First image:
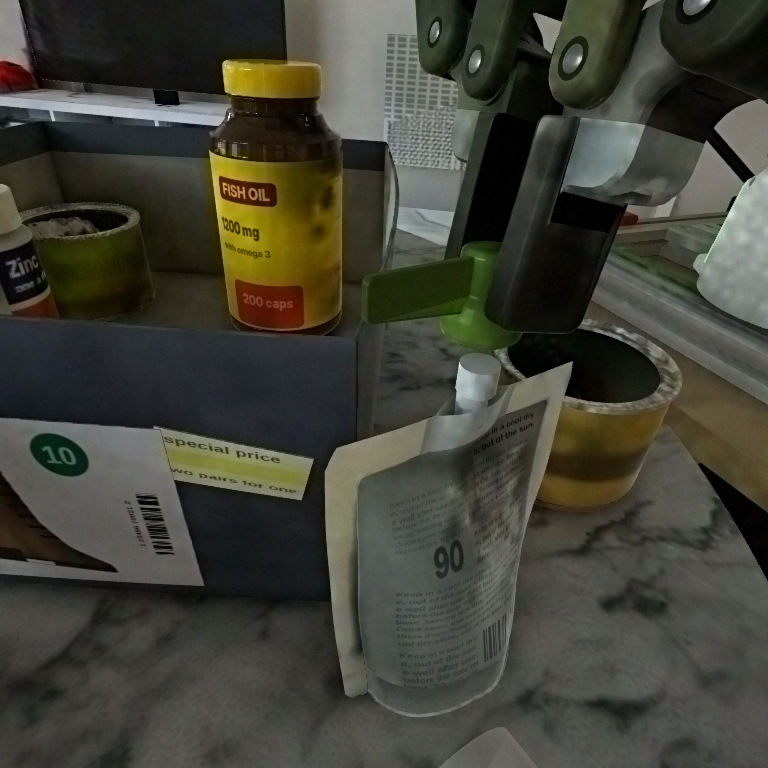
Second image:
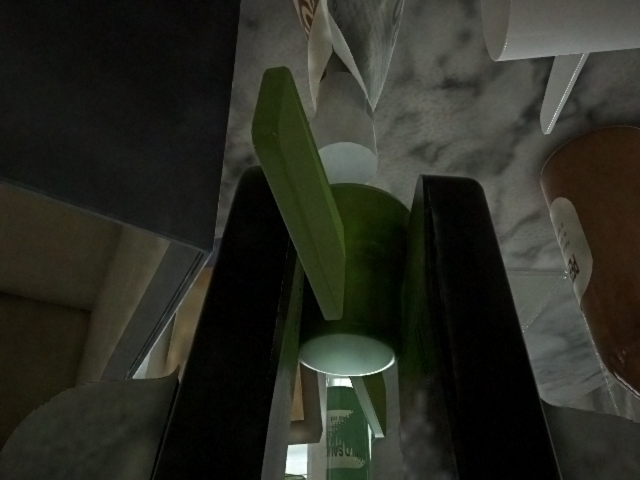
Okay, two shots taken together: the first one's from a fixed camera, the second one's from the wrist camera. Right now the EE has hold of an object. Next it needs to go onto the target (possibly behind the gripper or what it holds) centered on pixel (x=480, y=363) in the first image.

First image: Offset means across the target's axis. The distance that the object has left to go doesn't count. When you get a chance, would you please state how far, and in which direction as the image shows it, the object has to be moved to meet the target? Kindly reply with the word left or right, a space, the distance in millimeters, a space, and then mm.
right 1.2 mm
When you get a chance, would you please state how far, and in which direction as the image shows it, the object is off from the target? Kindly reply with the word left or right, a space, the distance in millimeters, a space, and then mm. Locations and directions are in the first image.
left 1.2 mm
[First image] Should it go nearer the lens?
No
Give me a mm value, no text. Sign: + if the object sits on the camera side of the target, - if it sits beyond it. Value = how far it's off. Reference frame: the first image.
1.8
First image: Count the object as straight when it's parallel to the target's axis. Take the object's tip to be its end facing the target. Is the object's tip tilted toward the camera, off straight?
Yes.
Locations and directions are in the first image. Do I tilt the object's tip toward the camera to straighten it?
No.
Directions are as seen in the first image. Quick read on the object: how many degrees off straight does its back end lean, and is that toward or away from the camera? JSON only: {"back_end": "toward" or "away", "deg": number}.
{"back_end": "away", "deg": 4.6}
